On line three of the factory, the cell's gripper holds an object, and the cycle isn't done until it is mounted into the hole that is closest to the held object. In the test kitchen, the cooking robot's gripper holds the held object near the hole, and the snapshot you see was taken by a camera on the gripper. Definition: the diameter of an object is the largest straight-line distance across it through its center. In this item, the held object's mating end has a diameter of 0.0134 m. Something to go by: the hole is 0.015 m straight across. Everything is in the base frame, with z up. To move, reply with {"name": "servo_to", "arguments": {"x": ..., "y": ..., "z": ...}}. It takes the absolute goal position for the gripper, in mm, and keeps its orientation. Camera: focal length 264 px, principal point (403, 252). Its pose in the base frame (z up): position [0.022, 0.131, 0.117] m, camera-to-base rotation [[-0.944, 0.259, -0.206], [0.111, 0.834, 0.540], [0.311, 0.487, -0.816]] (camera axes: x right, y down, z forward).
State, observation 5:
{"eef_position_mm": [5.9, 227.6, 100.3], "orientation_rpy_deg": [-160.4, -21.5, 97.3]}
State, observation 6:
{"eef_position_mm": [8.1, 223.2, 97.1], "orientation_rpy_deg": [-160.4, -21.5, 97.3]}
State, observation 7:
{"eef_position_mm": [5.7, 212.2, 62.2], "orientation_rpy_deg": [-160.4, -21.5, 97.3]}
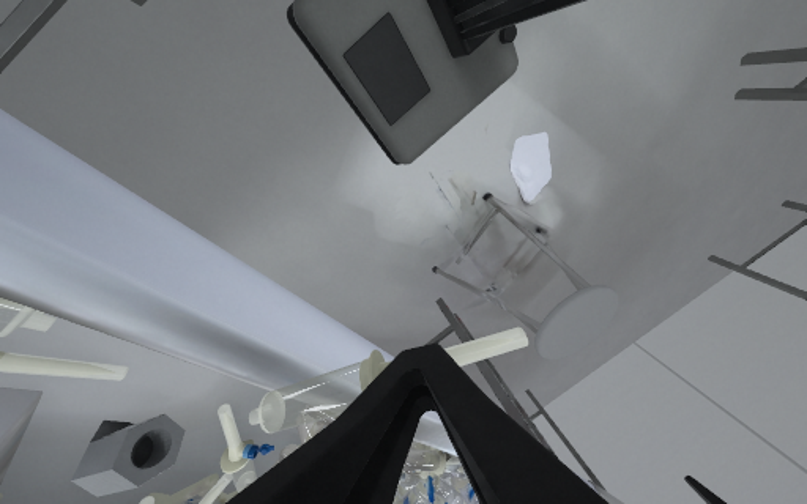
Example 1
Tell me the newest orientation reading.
[-160.4, -21.5, 97.3]

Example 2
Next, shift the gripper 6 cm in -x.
{"name": "servo_to", "arguments": {"x": -54.3, "y": 212.2, "z": 62.2}}

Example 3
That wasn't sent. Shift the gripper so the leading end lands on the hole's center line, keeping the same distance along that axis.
{"name": "servo_to", "arguments": {"x": 2.5, "y": 217.0, "z": 59.6}}
